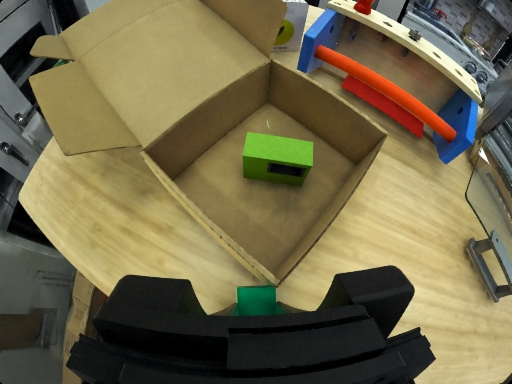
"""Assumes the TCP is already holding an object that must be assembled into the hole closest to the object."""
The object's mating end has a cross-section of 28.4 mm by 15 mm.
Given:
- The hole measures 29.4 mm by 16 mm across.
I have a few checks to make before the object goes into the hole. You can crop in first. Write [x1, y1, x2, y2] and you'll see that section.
[160, 110, 380, 330]
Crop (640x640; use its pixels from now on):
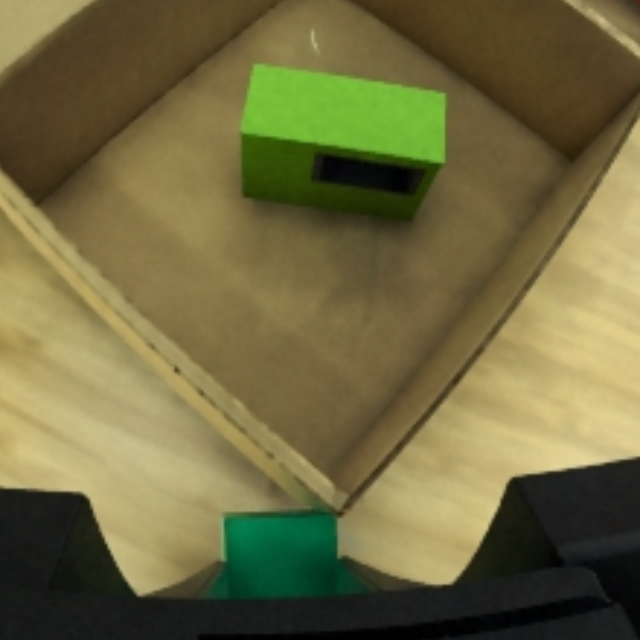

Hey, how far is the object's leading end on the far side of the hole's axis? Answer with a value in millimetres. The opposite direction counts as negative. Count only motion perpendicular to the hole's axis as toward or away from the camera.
-7.6

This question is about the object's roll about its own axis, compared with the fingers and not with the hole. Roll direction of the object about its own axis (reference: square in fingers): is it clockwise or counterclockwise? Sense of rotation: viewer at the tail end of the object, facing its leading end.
clockwise

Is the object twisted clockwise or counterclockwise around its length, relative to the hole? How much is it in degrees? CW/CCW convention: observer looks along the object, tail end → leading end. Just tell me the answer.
clockwise, 6°

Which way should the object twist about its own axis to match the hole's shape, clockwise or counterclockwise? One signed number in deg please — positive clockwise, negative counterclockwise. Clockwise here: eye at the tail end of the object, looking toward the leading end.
-6

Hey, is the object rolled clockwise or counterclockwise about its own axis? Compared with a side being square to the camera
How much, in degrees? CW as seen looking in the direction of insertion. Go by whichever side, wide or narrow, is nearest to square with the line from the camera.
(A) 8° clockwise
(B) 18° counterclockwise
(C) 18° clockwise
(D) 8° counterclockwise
A

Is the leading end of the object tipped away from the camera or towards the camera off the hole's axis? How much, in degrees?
towards, 4°

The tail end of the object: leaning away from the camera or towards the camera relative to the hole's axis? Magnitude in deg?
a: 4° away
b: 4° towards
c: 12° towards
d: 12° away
a

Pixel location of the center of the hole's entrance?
[366, 175]

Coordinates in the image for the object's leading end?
[277, 513]

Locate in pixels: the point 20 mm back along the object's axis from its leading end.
[279, 586]

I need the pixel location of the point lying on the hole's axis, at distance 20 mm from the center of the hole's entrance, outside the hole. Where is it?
[361, 232]

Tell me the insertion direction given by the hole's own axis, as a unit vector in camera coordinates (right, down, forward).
[0.14, -0.91, 0.38]

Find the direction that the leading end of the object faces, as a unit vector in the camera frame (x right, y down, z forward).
[-0.03, -0.95, 0.32]

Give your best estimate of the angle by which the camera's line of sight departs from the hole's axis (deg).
61°

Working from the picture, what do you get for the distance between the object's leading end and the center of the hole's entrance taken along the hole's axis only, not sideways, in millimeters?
104.8 mm

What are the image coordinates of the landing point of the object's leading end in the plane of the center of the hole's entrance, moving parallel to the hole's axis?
[325, 158]
